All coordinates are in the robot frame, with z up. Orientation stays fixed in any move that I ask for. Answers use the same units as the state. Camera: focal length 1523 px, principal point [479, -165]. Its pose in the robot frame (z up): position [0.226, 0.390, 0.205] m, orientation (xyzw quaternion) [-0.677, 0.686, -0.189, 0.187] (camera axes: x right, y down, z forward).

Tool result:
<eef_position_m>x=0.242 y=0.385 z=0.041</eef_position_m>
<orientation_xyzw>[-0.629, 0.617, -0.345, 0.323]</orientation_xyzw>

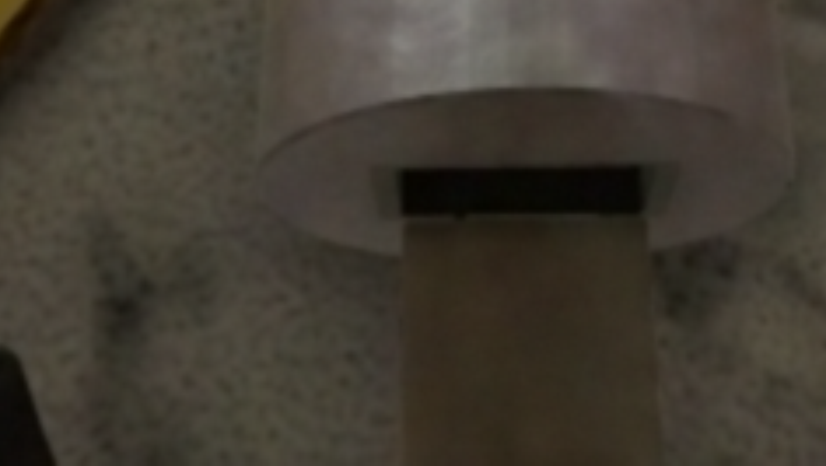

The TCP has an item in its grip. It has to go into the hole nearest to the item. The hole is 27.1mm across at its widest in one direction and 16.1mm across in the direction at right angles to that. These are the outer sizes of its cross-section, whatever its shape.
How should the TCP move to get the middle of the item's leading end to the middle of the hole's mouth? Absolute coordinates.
x=0.246 y=0.385 z=0.044
